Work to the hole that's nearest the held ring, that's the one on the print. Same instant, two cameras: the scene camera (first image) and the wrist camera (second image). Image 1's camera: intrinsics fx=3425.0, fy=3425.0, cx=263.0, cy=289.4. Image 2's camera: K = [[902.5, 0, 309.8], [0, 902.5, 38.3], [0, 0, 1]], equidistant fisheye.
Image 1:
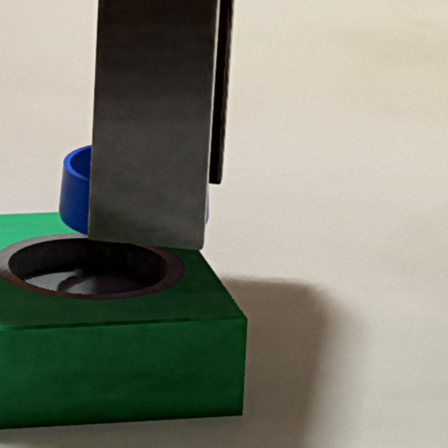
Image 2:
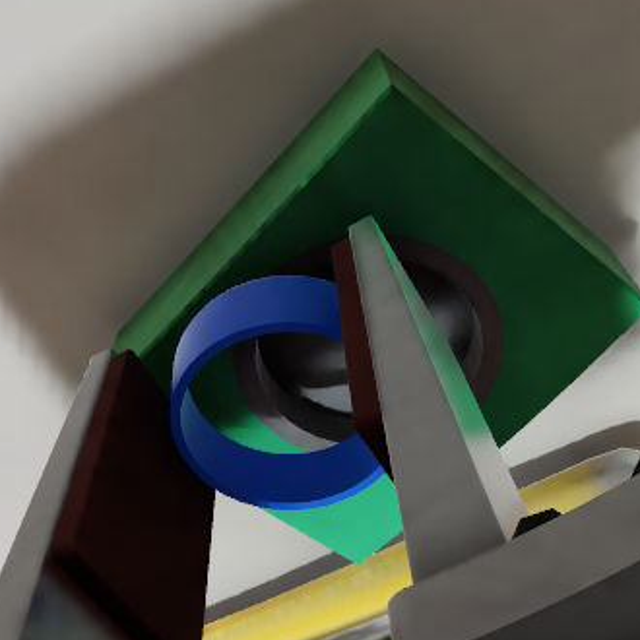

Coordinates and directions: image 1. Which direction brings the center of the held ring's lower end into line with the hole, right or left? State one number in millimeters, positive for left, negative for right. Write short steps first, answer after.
Leading end at (133, 216), hole at (88, 265)
Gap along the axis ≈ 8.6 mm
Pushed straight in, it lands at (132, 253)
Its miss has a component of 43.1 px right
Scale that way ≈ 4.56 px/mm
Offset = 43.1 / 4.56 = 9.5 mm
So: 9.5
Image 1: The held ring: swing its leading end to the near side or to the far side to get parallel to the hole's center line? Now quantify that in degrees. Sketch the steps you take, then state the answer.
Leading end at (133, 216)
10 mm back along its center line: (135, 174)
If it were straight, that would be at (135, 173)
The difference has a component of 0.1 px to the near side
At about 1.47 px/mm, that's 0.1 / 1.47 = 0.1 mm
Its tail end leans asin(0.1 / 10) = 1° that way, so its leading end points to the far side
So: 1 deg to the near side
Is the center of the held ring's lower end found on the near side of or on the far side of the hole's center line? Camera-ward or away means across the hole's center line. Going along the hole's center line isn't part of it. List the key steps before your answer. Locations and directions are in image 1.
Image 1: leading end at (133, 216), hole at (88, 265)
Image 2: leading end at (289, 374), hole at (369, 356)
Let g be the gap along the axis, d the offset away from image 1's camera, and s the offset to the right in image 1
s ≈ 9.4 mm
In image 1 it looks 11.0 mm out along the axis: 0.94 g + 0.35 d = 11.0
In image 2 it looks -11.8 mm across the axis (right is positive): -0.89 d - 0.46 s = -11.8
Solving: g = 8.6 mm, d = 8.4 mm
So: far side
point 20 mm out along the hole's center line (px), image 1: (91, 178)
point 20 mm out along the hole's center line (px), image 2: (381, 434)
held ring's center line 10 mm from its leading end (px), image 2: (289, 414)
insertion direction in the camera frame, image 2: [-0.02, -0.22, 0.98]
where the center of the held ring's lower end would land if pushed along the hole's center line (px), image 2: (289, 343)
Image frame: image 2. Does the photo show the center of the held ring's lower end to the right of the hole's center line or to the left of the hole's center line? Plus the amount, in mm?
12.1 mm left
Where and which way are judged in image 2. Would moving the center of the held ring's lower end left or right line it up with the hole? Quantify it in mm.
12.1 mm right
